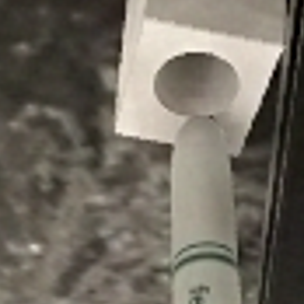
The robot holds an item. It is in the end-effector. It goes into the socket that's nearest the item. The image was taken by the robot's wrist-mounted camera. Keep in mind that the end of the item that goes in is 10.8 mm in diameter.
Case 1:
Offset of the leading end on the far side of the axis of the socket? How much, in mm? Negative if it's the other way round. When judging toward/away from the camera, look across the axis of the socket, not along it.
8.3

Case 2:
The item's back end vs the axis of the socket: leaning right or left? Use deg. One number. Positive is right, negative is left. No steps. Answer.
5

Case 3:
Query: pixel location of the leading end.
x=198, y=126

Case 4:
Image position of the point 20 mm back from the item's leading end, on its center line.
x=203, y=215

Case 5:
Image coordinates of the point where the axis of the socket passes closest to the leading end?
x=196, y=90

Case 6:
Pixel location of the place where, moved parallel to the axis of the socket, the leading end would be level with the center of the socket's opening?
x=199, y=121

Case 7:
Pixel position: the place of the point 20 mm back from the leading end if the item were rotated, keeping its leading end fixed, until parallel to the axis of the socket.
x=193, y=213
